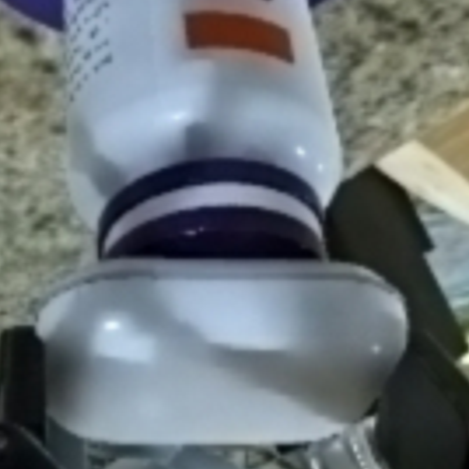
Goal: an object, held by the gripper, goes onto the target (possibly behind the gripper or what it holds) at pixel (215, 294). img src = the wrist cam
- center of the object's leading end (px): (213, 309)
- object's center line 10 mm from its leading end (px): (217, 362)
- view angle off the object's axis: 60.4°
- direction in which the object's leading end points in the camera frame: [0.02, -0.83, 0.55]
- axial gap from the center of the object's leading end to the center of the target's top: 1.3 mm
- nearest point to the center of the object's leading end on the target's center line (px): (216, 301)
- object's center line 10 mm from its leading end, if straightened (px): (218, 362)

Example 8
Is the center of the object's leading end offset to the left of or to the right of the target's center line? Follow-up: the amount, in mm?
0.5 mm left

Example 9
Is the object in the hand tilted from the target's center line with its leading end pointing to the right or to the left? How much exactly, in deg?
1.0° right

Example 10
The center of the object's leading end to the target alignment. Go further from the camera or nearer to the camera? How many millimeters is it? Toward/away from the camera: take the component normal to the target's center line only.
2.4 mm nearer

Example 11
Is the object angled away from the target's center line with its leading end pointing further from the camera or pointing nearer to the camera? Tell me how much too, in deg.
0.7° further
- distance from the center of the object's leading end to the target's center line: 2.5 mm
